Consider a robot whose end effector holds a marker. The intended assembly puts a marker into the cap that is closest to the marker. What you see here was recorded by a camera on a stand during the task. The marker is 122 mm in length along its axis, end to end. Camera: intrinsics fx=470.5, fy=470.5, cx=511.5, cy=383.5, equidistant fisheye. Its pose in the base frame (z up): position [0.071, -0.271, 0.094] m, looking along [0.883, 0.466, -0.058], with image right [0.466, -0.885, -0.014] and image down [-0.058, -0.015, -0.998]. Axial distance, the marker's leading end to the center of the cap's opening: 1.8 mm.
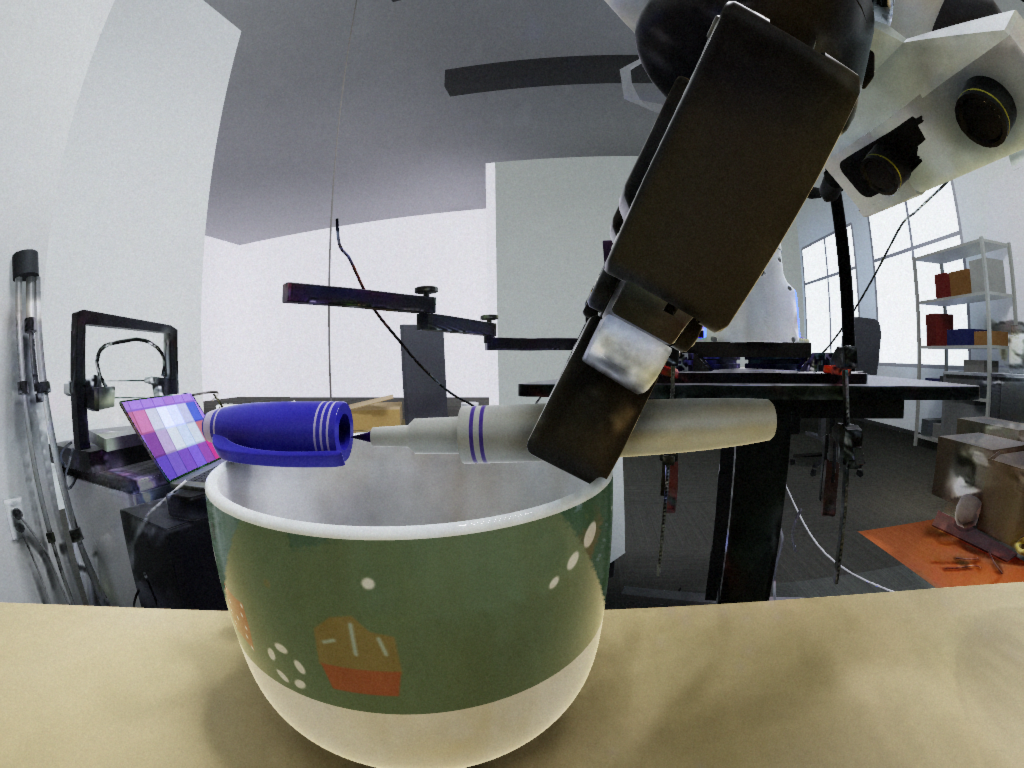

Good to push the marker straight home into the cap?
No. Swing the marker's tail end 2 degrees toward the bottom of the picture and 8 degrees to the far side, pivoting on its leading end. Then slide it straight in.
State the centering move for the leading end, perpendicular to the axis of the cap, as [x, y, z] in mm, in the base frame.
[0.6, 0.3, 1.4]
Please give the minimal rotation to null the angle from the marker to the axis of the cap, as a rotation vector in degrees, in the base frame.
[3, 2, 8]
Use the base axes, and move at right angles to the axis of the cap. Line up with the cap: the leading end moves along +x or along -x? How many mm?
0.6 mm +x
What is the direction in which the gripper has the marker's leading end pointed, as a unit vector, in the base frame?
[-0.36, 0.93, -0.04]
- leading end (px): [349, 437]
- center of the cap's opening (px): [344, 432]
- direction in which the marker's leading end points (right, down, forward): [-0.99, 0.05, 0.11]
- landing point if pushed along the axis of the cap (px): [344, 436]
